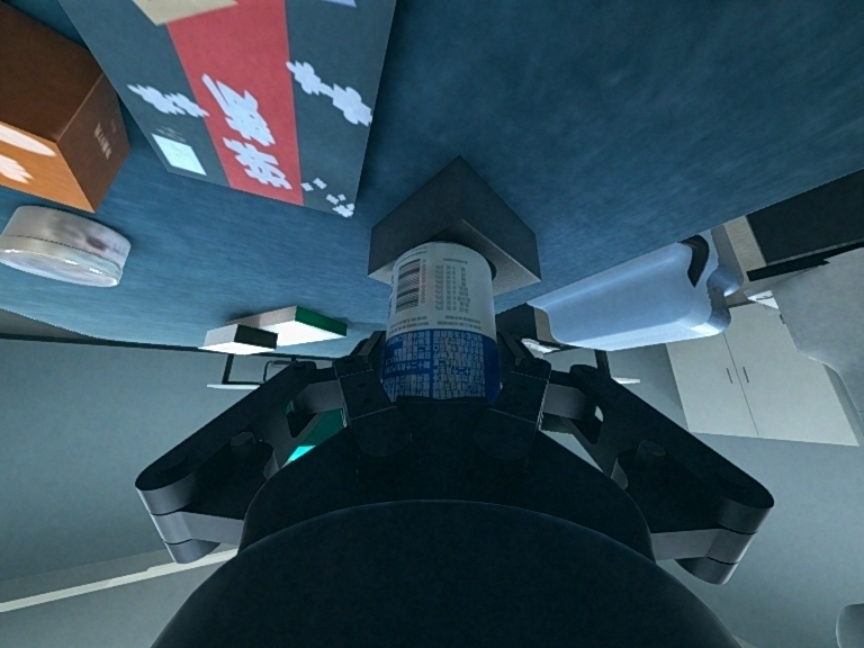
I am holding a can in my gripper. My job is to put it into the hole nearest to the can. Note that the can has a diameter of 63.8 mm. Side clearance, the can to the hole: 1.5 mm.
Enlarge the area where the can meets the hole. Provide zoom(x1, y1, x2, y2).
zoom(290, 130, 650, 490)
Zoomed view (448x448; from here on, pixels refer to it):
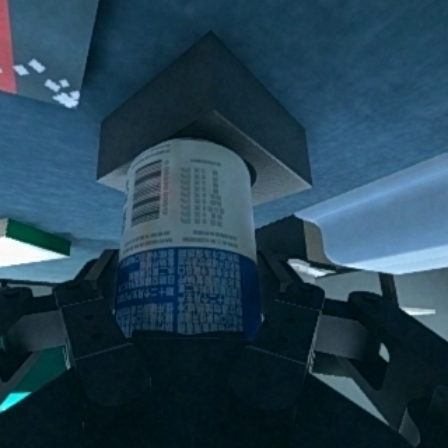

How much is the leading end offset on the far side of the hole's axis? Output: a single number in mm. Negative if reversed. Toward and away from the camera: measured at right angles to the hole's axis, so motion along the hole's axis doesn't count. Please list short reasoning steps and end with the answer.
Leading end at (187, 167), hole at (201, 181)
Gap along the axis ≈ 5.1 mm
Pushed straight in, it lands at (187, 159)
Its miss has a component of 22.5 px toward the camera
Scale that way ≈ 0.86 px/mm
Offset = 22.5 / 0.86 = 26.2 mm
Answer: -26.2

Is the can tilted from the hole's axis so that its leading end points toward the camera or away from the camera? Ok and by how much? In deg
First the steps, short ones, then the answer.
If it were straight, the can would be seen about 60° from end-on
It's seen about 55° from end-on
Its back end leans 60 - 55 = 5° toward the camera, so its leading end points away from the camera
Answer: 5° away

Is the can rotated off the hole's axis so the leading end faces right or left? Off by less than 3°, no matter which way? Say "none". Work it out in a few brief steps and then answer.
Leading end at (187, 167)
50 mm back along its center line: (187, 255)
If it were straight, that would be at (188, 258)
The difference has a component of 1.0 px left
At about 2.06 px/mm, that's 1.0 / 2.06 = 0.5 mm
Its back end leans asin(0.5 / 50) = 1° that way, so its leading end points right
Answer: none
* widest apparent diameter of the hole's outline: 109 px
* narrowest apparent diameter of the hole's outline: 51 px
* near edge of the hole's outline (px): (202, 151)
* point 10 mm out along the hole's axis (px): (201, 196)
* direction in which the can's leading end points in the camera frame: [0.02, -0.93, 0.38]
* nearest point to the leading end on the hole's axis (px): (201, 189)
